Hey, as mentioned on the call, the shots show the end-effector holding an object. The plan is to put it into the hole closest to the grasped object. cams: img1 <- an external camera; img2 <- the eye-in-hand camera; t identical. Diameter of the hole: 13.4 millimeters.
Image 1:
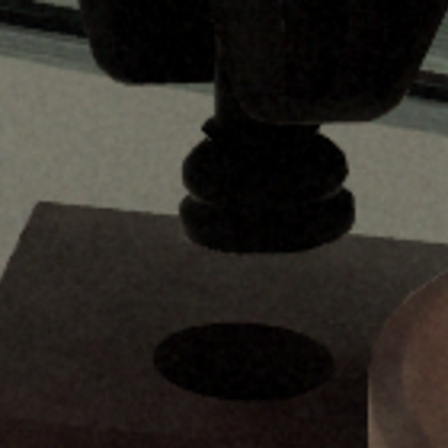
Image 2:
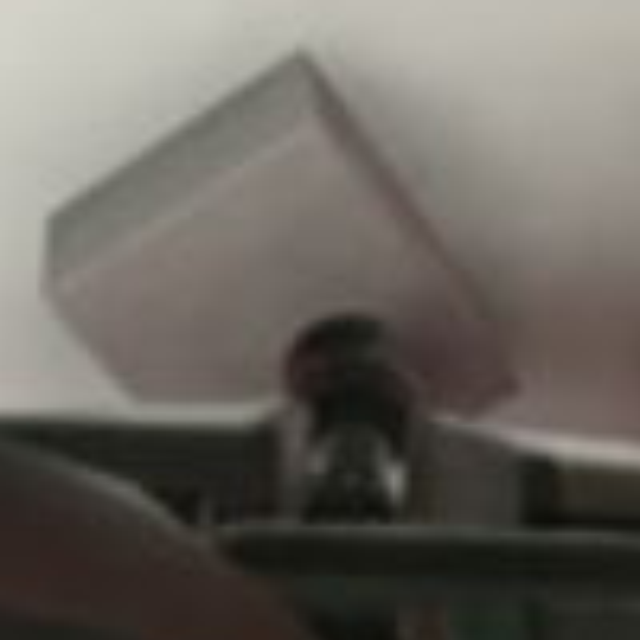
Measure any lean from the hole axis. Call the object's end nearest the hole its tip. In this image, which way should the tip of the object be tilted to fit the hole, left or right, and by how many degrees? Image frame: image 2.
Left, 8 degrees
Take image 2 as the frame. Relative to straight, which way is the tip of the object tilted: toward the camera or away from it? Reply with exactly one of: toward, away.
away
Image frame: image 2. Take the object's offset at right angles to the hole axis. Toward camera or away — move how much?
2.0 mm away from the camera.
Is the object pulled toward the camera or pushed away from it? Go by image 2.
pulled
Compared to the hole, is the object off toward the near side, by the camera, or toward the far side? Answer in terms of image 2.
Toward the near side, 2.0 mm.
